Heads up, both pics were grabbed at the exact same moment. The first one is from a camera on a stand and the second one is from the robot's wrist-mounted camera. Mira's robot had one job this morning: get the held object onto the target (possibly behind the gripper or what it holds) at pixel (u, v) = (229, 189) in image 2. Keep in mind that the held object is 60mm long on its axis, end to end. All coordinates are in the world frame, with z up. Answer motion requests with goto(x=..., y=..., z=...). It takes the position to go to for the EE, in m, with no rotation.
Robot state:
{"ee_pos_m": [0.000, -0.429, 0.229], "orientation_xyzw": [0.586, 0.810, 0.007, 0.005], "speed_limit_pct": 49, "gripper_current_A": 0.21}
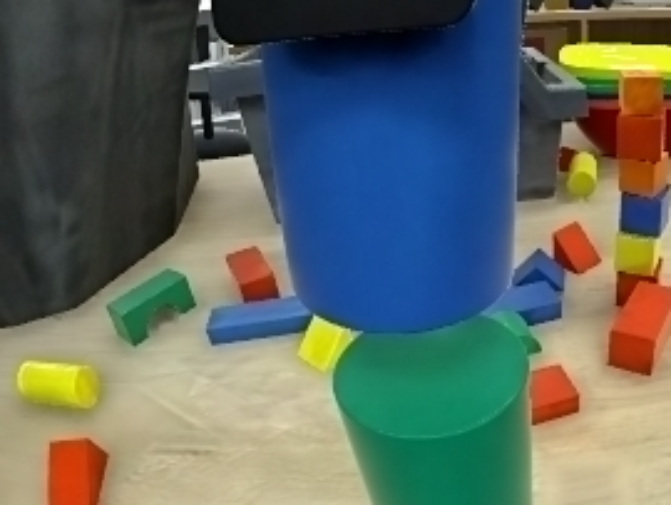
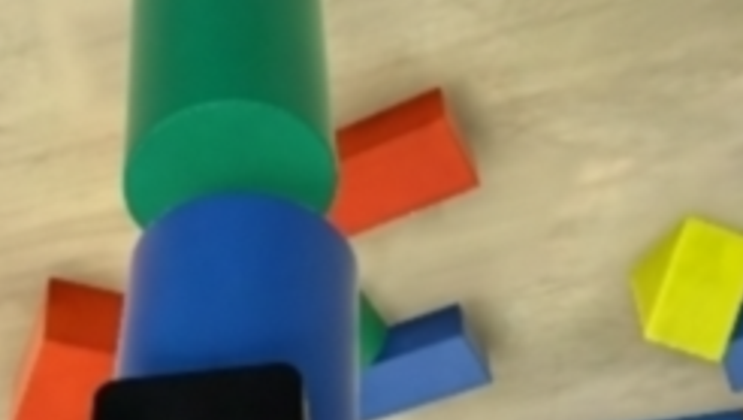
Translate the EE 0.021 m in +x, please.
goto(x=0.021, y=-0.429, z=0.229)
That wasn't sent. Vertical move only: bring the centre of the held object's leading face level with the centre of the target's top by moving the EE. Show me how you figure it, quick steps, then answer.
Now at [0.000, -0.429, 0.229]
Move by [0.000, 0.000, -0.016]
x: 0.000 + 0.000 = 0.000
y: -0.429 + 0.000 = -0.429
z: 0.229 - 0.016 = 0.213
Answer: goto(x=0.000, y=-0.429, z=0.213)
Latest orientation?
[0.586, 0.810, 0.007, 0.005]
